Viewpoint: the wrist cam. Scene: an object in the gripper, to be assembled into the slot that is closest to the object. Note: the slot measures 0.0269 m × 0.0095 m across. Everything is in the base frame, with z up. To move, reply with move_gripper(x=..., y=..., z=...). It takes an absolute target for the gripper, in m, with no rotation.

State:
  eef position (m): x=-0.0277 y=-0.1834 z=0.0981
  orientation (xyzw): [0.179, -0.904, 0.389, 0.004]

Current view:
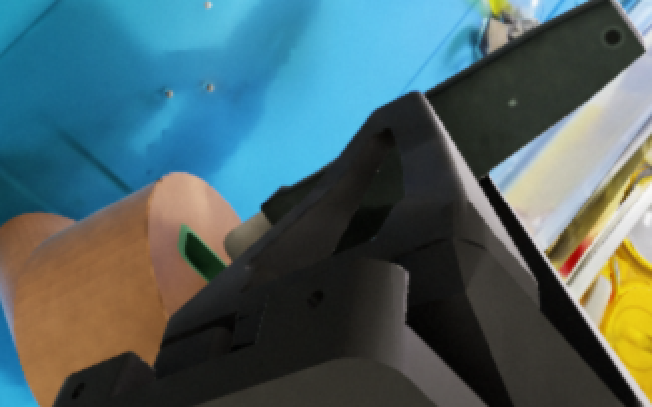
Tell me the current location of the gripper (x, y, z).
x=-0.0277 y=-0.1834 z=0.0981
